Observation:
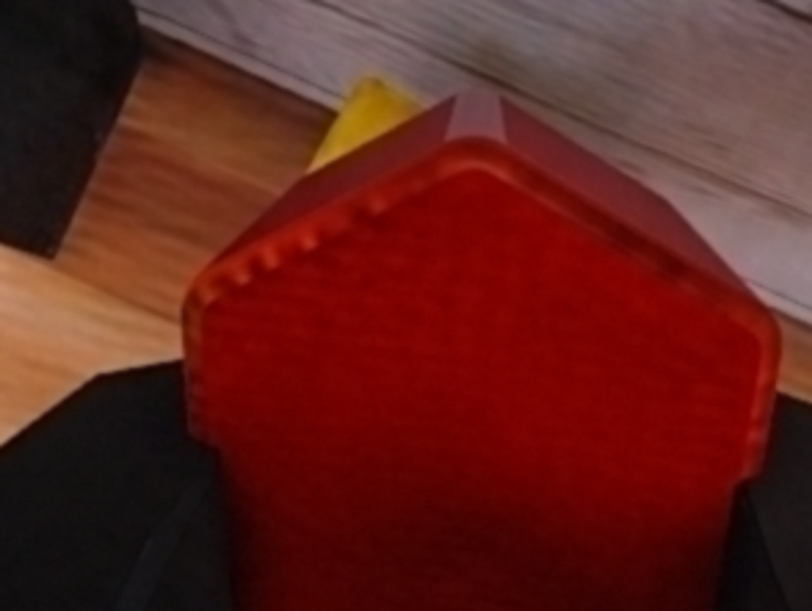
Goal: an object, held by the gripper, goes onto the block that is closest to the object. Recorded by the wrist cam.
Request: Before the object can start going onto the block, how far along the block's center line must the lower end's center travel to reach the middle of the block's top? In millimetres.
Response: Hard to tell when looking along the axis: about 1 to 14 mm. A side view would help.
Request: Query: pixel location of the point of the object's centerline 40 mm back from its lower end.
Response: (472, 468)
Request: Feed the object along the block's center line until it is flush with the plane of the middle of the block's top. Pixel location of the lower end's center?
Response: (474, 312)
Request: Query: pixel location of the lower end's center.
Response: (476, 308)
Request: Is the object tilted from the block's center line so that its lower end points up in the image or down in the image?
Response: Up
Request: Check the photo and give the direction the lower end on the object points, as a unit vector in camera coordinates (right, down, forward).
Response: [0.03, -0.40, 0.92]
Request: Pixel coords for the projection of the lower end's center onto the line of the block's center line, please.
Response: (408, 252)
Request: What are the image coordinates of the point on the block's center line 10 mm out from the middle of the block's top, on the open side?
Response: (407, 249)
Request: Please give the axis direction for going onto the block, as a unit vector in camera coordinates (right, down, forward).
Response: [0.00, -0.10, 1.00]
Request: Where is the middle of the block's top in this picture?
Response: (410, 259)
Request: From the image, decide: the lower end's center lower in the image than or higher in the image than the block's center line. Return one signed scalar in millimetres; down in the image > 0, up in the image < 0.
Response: +5.6
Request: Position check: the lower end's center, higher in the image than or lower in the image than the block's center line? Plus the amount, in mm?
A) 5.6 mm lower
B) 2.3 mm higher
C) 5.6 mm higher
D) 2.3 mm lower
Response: A
